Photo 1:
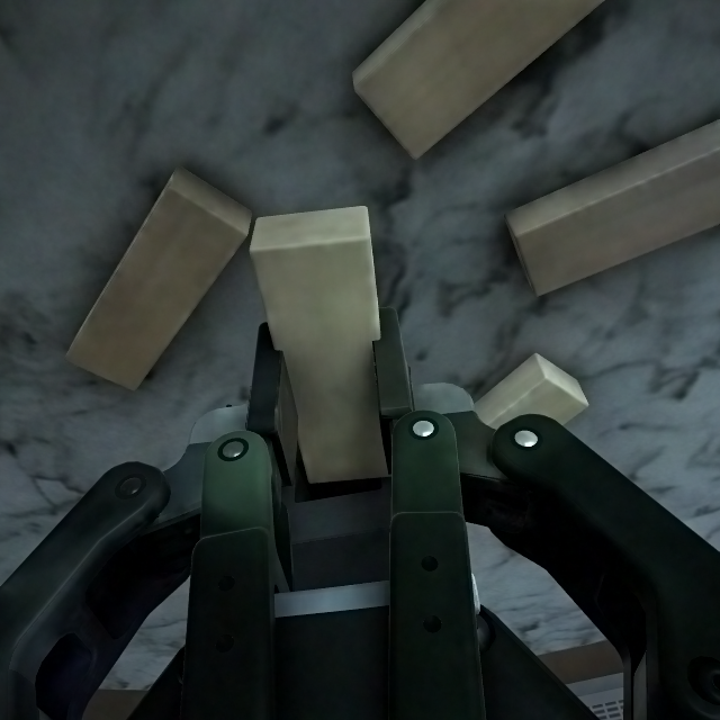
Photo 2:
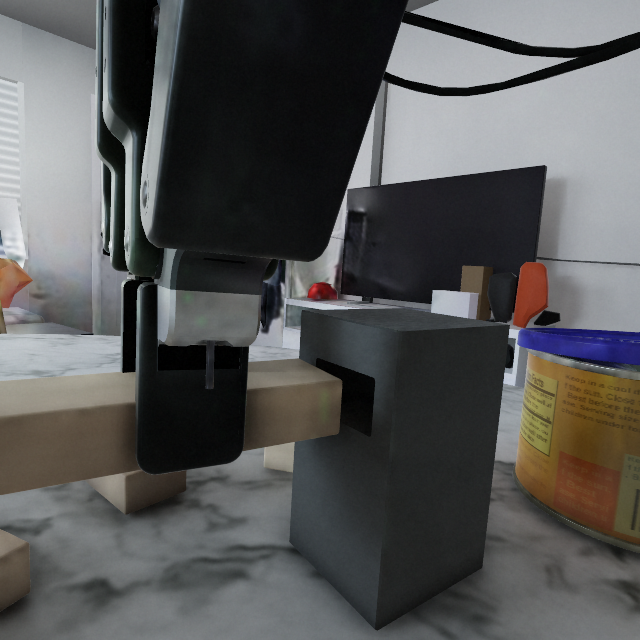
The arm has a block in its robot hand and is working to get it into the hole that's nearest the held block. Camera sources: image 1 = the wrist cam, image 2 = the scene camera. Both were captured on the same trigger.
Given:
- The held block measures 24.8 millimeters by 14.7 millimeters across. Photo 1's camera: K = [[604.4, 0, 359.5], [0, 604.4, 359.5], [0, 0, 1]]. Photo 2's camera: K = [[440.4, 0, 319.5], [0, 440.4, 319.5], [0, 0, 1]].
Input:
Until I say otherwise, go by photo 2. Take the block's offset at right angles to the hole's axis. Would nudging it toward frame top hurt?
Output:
Yes

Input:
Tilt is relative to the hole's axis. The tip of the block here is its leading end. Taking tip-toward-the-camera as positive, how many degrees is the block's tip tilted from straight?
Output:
6 degrees

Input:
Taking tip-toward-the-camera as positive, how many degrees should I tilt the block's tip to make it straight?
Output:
-6 degrees

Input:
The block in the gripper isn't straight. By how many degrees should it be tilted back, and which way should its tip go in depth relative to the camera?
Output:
6°, tip away from the camera

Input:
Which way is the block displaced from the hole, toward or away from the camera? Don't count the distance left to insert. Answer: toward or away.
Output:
away

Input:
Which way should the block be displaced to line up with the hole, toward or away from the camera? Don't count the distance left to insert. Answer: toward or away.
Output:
toward
